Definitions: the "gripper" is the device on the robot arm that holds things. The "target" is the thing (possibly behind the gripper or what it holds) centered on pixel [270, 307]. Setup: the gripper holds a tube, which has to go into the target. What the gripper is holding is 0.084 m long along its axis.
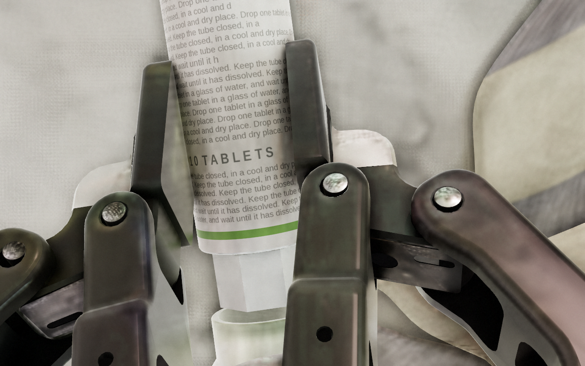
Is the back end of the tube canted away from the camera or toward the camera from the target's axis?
toward
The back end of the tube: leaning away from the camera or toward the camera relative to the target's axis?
toward
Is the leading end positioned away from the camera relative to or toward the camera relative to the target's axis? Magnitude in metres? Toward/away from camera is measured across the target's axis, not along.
toward, 0.0024 m
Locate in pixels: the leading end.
(267, 295)
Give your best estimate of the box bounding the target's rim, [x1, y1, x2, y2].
[218, 294, 321, 323]
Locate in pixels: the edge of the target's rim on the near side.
(271, 320)
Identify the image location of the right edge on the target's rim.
(321, 299)
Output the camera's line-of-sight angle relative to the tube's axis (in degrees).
74°
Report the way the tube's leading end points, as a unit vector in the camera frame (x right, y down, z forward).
[0.14, 0.98, 0.13]
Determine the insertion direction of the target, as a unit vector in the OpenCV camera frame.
[0.14, 0.99, 0.05]
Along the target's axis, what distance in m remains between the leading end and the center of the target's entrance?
0.0035 m
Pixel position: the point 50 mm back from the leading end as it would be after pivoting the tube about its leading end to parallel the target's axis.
(236, 86)
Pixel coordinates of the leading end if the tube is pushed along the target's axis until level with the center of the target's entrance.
(270, 310)
